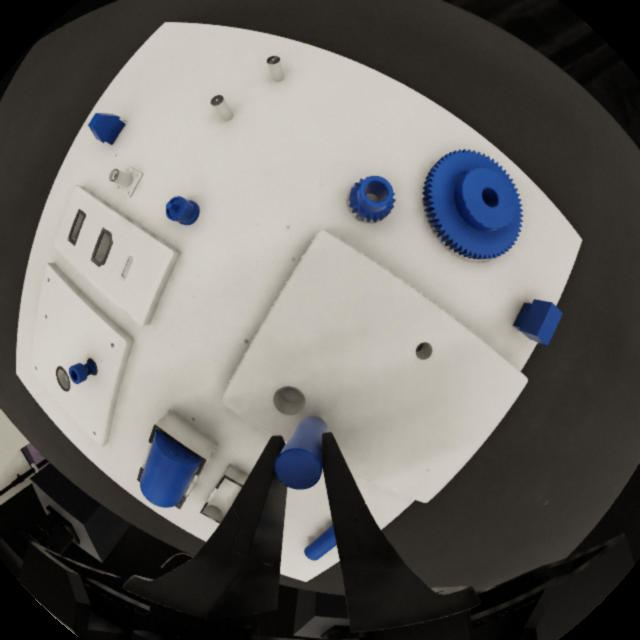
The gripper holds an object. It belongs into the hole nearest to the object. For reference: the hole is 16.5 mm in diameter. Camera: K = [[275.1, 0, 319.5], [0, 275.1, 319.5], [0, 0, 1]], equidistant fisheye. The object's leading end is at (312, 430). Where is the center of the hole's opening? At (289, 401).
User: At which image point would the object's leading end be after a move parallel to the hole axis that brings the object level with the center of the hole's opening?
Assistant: (313, 423)
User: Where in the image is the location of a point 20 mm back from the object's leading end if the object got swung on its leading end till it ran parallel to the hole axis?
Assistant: (309, 453)
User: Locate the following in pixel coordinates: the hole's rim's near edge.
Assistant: (291, 386)
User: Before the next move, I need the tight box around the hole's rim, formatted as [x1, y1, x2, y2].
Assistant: [273, 386, 305, 415]
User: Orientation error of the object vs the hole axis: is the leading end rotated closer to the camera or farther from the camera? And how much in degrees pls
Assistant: 15° farther
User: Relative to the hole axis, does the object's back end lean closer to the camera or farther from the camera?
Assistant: Closer
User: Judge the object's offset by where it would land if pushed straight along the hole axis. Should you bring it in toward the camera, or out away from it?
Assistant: In toward the camera
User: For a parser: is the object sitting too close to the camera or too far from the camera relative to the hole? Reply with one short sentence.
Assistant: It is too far from the camera.
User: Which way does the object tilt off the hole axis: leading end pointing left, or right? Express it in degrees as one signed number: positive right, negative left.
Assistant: 5
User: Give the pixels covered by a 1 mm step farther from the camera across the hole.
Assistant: 1.7
